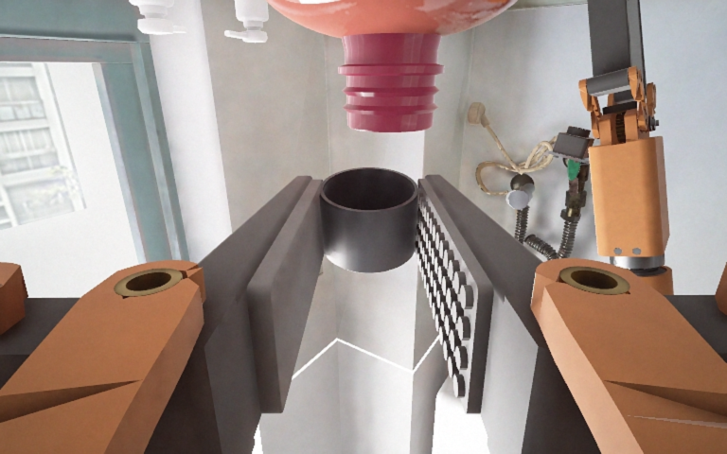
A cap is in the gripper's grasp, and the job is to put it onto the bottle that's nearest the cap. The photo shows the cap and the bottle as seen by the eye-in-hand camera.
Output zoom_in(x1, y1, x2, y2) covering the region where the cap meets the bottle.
zoom_in(240, 90, 480, 330)
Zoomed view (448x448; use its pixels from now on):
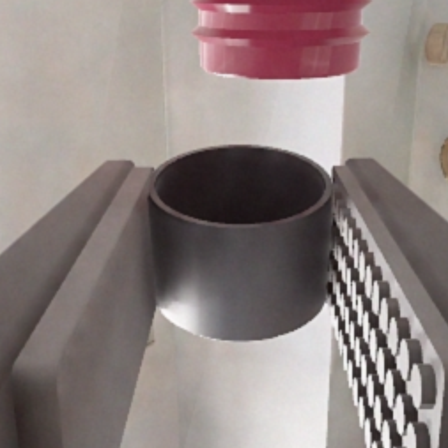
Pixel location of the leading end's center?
[240, 181]
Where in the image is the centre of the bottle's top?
[279, 68]
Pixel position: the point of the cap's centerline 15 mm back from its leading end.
[239, 272]
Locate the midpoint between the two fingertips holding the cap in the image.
[240, 234]
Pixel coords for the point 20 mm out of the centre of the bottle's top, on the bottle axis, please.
[277, 206]
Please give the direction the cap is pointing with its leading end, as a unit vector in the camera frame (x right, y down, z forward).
[0.00, -0.85, -0.53]
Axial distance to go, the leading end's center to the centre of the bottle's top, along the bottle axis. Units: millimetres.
14.4 mm
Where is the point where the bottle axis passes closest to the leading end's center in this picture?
[277, 169]
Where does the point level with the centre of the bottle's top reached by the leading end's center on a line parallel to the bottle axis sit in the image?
[239, 75]
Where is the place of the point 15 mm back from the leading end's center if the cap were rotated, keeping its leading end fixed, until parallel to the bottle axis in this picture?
[240, 281]
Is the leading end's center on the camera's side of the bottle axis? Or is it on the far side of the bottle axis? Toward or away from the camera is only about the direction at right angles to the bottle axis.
Camera's side
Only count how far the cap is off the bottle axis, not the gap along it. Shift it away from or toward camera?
Away
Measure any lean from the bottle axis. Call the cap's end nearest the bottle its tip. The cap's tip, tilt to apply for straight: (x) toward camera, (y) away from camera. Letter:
y
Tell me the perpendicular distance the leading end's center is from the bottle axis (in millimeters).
8.7 mm
